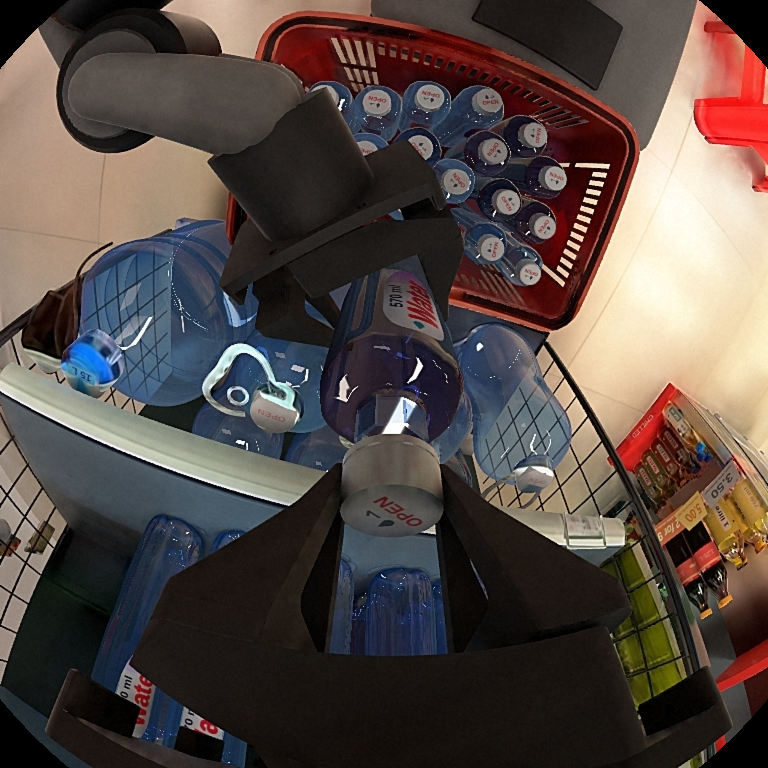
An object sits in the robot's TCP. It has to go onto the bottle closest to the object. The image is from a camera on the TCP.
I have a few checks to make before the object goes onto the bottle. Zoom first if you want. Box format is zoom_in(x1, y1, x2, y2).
zoom_in(330, 370, 500, 540)
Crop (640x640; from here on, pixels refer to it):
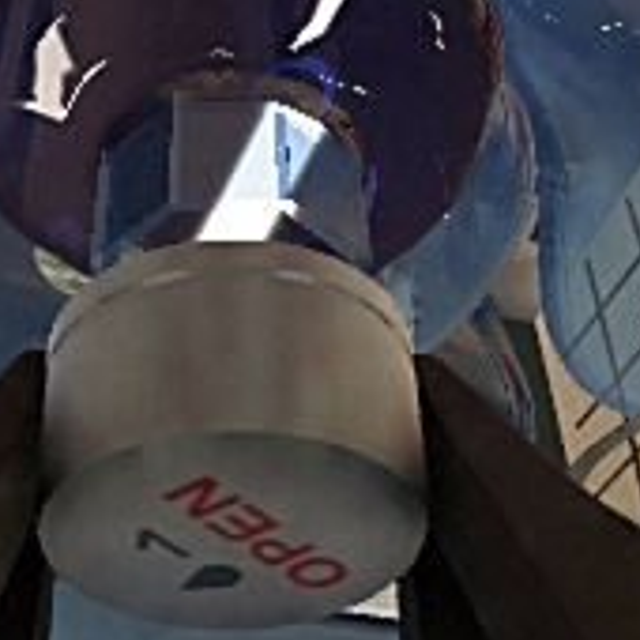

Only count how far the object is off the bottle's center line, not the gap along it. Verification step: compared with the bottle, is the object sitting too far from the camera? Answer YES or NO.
YES

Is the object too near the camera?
No

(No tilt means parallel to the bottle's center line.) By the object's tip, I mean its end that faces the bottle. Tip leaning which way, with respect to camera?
Toward the camera.

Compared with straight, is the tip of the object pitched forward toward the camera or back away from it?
The tip is pitched forward toward the camera.

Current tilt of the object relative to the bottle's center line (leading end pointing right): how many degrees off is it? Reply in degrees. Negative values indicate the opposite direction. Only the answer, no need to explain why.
0

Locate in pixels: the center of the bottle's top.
[231, 302]

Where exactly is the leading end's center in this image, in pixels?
[230, 362]

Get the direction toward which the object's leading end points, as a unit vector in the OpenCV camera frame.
[0.00, -0.60, 0.80]

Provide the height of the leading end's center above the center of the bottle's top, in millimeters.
5.4 mm

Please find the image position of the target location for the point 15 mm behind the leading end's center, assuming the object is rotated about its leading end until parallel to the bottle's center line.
[231, 500]

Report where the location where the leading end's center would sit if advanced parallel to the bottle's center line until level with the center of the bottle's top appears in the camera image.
[229, 317]
